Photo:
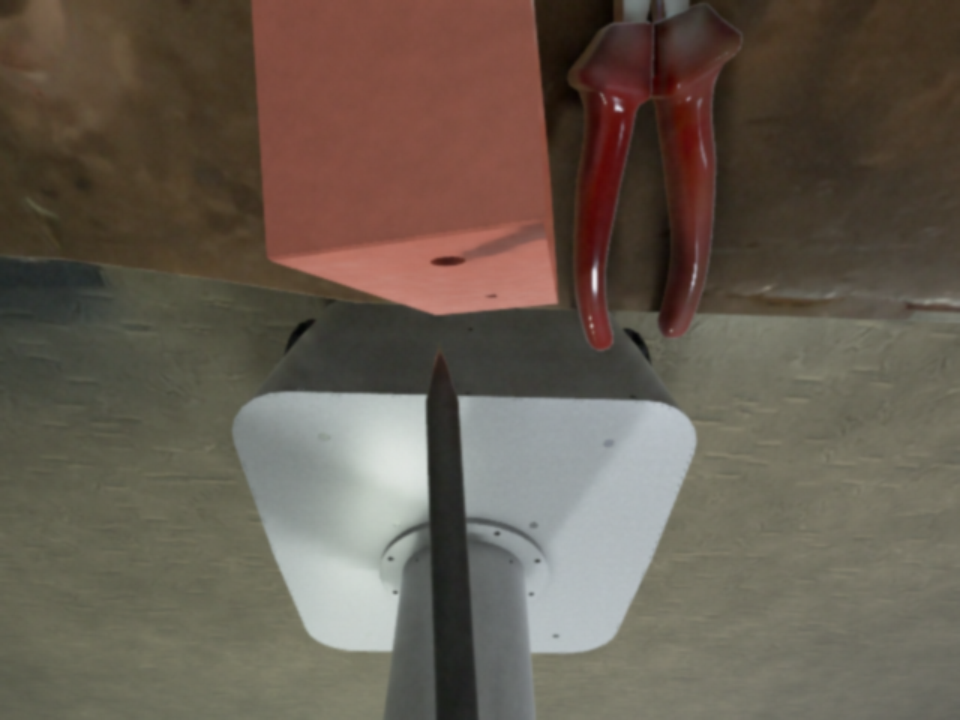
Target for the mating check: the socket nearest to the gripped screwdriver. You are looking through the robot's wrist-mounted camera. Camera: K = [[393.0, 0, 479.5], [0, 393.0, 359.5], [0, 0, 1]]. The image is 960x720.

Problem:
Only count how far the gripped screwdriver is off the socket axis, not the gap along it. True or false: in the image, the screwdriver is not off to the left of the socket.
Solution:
False
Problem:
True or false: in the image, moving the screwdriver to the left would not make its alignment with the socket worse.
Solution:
False
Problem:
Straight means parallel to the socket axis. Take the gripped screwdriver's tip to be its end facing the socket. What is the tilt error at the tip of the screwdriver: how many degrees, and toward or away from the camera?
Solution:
22° away from the camera
